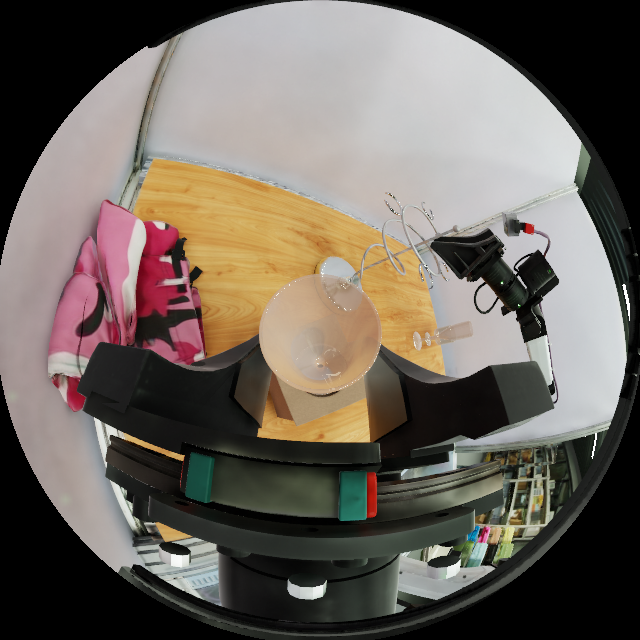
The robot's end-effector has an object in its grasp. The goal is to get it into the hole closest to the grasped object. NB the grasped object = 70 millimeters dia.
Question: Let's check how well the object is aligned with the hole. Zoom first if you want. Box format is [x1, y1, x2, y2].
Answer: [260, 320, 380, 440]
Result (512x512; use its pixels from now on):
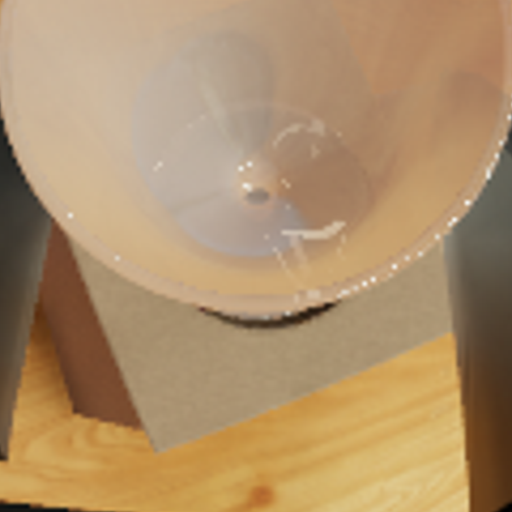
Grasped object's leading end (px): x=257, y=208
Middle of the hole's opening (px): x=264, y=218
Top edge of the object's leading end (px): x=257, y=100
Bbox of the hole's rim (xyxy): [152, 109, 375, 329]
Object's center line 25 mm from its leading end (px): x=257, y=201
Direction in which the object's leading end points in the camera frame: [0.00, 0.30, 0.96]
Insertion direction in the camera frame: [0.00, 0.29, 0.96]

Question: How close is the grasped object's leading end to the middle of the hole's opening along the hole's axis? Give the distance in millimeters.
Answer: Hard to tell when looking along the axis: about 0 to 9 mm. A side view would help.
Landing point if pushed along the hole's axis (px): x=257, y=209

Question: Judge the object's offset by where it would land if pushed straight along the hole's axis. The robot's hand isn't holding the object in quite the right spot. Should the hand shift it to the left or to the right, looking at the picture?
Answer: It should shift it to the right.

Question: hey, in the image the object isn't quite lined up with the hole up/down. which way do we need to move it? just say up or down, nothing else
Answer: down

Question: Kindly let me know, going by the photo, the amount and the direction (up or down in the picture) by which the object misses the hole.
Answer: Up, 3 mm

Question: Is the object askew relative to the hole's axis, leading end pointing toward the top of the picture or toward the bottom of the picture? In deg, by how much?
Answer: 0°

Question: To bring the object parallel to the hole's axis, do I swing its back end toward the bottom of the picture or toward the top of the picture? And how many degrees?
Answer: 0°
